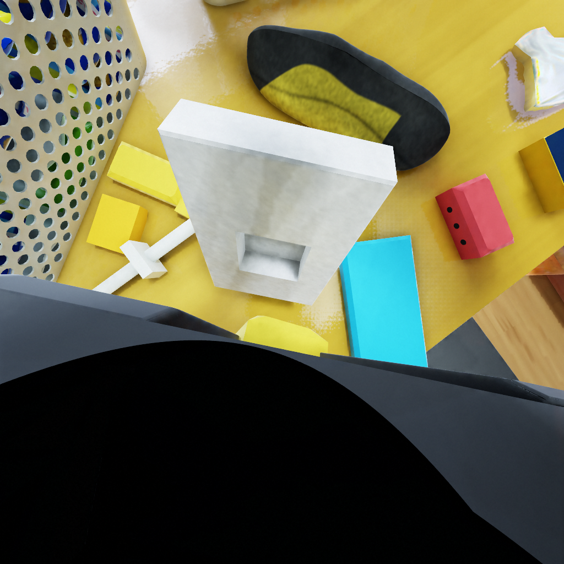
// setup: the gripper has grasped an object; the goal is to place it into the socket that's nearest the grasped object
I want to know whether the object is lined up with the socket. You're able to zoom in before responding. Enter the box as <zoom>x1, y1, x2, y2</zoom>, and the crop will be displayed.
<zoom>210, 200, 430, 420</zoom>
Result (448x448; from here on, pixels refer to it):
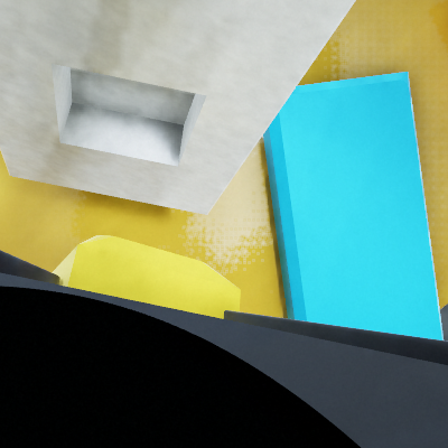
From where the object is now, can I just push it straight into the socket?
Not yet. Turn the object 14° counterclockwise, as seen from its tail end. Shift the object 10 mm left. Then guide it straight in.
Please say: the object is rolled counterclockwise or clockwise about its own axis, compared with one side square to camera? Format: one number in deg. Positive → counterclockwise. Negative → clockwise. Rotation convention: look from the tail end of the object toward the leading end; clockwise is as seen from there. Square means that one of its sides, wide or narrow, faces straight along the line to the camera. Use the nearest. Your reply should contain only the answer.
-17
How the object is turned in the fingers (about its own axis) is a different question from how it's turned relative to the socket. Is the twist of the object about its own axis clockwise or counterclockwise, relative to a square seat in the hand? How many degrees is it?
11° clockwise
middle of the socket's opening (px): (123, 122)
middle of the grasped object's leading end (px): (137, 262)
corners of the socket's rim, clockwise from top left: (51, 63), (206, 95), (177, 166), (60, 142)
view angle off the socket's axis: 57°
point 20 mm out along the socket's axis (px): (107, 193)
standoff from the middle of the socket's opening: 35 mm
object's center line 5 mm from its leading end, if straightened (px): (133, 285)
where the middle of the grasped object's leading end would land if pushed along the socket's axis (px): (160, 129)
